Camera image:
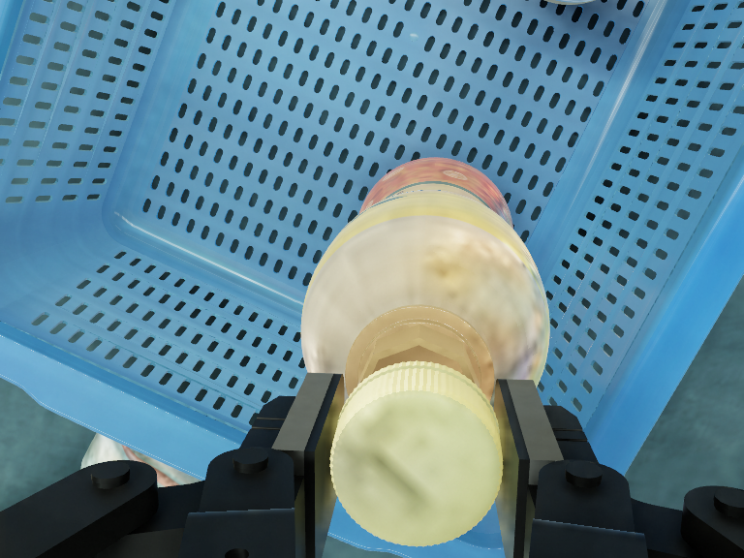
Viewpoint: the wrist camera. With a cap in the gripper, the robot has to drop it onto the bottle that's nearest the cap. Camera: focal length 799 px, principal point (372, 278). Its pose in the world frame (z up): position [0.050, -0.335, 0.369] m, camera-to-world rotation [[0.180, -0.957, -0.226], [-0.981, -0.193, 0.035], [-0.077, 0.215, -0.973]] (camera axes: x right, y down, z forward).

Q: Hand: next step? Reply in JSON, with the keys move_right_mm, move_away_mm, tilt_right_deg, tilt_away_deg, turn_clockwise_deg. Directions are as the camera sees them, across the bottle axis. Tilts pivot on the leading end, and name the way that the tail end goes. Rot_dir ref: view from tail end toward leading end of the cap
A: {"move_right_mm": -0.5, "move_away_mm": -3.8, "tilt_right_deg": -1, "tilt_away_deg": 1, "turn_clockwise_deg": 0}

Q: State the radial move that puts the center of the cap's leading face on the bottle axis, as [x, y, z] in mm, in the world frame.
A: [3.7, 1.0, 0.0]

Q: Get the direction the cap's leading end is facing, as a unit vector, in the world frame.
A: [-0.02, 0.01, -1.00]

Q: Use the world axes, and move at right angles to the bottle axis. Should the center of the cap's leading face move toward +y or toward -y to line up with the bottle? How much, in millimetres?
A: 1 mm +y

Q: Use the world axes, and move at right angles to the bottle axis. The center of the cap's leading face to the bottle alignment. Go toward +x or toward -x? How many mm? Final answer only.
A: 4 mm +x

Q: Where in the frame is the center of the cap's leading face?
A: (417, 438)

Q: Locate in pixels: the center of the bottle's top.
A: (417, 399)

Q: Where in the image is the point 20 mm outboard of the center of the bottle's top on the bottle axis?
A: (414, 440)

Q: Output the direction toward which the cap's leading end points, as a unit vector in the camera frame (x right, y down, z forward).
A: [0.07, -0.20, 0.98]

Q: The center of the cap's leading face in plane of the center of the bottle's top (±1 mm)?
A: No

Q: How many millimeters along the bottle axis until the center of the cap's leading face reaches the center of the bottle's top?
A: 10 mm

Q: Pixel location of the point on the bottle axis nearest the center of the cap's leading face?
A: (415, 419)

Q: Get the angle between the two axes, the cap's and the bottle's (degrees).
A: 1
